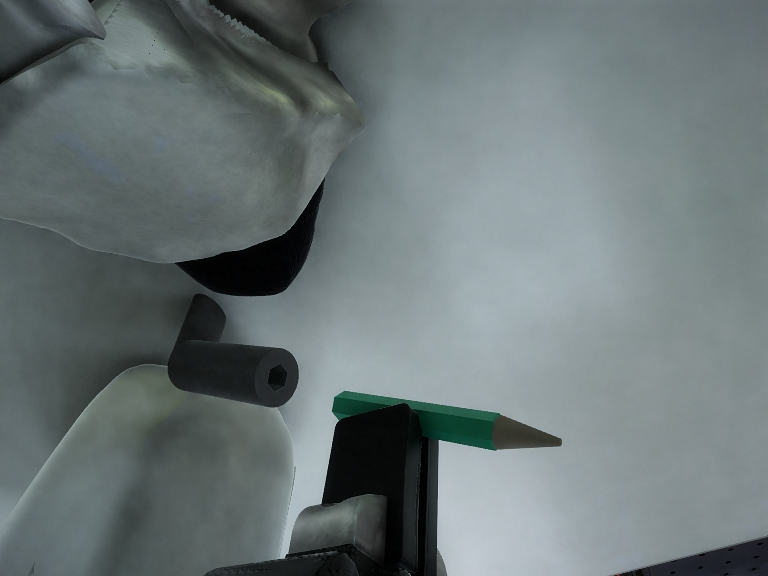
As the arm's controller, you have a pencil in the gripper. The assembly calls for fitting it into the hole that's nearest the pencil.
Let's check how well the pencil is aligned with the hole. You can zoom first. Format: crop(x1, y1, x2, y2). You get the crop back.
crop(200, 280, 410, 490)
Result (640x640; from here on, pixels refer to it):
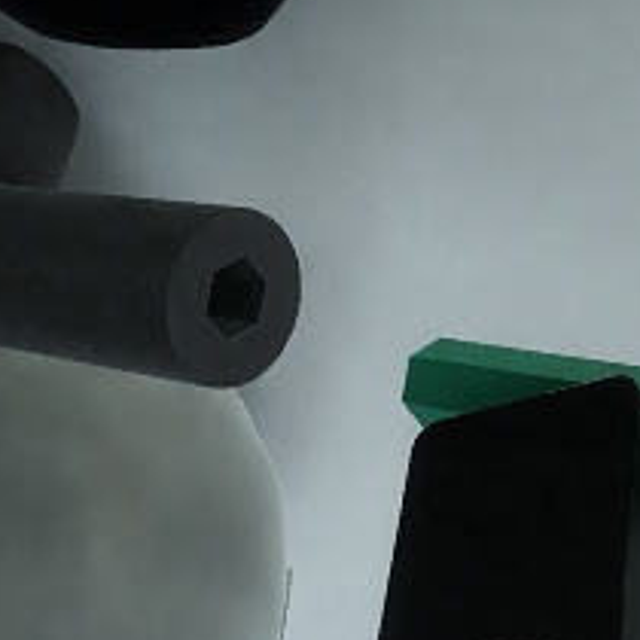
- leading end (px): (428, 382)
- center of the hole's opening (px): (236, 298)
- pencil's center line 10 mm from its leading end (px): (513, 396)
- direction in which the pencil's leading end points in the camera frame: [-0.80, 0.01, 0.60]
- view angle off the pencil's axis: 50°
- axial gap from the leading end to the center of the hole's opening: 34.8 mm
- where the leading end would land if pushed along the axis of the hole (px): (179, 339)
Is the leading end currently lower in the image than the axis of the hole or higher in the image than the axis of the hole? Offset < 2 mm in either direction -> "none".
lower
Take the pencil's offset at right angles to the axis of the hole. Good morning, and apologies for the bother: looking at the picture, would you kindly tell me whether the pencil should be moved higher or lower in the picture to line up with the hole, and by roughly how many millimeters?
Higher, by 5.2 mm
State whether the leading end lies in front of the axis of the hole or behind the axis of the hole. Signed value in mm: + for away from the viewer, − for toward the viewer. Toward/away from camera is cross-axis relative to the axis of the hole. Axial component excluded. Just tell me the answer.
-6.8
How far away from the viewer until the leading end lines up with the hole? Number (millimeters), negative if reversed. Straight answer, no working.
6.8
